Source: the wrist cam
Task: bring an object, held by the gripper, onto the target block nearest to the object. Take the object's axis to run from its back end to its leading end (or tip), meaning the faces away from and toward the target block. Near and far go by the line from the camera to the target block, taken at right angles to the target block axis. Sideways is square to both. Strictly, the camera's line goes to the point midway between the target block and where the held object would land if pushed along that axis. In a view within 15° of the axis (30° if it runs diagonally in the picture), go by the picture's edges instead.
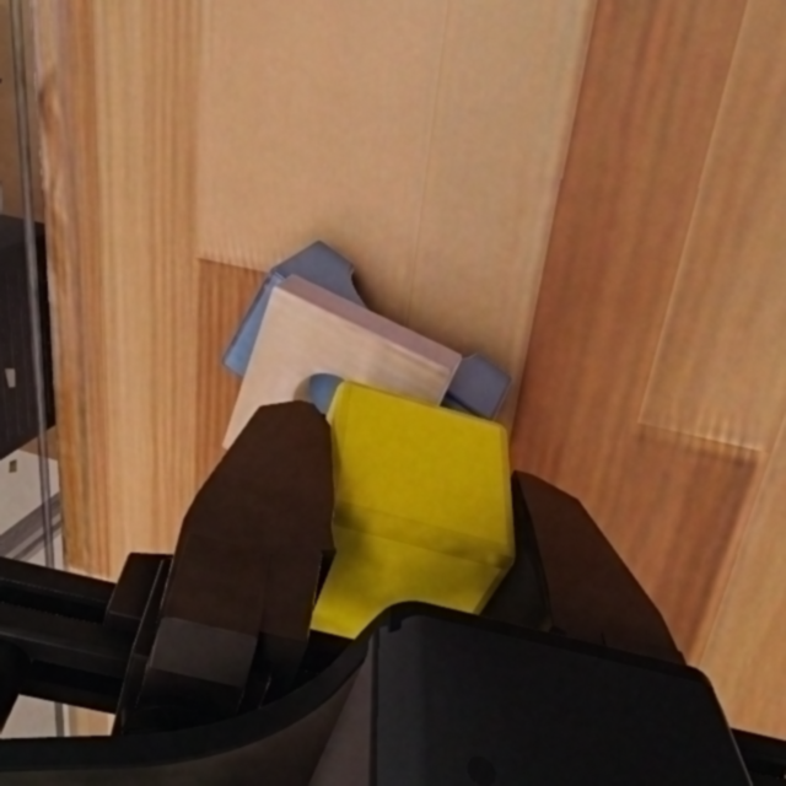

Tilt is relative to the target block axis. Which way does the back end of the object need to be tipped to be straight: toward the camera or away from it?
The back end needs to be tipped toward the camera.
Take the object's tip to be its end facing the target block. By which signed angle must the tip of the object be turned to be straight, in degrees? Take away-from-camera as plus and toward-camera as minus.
+6°
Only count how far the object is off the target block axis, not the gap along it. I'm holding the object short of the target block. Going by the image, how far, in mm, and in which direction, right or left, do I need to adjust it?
19.3 mm, left
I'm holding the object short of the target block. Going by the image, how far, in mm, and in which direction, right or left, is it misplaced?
19.3 mm, right
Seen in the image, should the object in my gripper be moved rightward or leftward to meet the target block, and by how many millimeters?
Leftward, 19.3 mm
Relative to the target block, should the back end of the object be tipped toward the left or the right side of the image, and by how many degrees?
Toward the left side, 21 degrees
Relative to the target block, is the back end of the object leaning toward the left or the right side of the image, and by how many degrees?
Toward the right side, 21 degrees
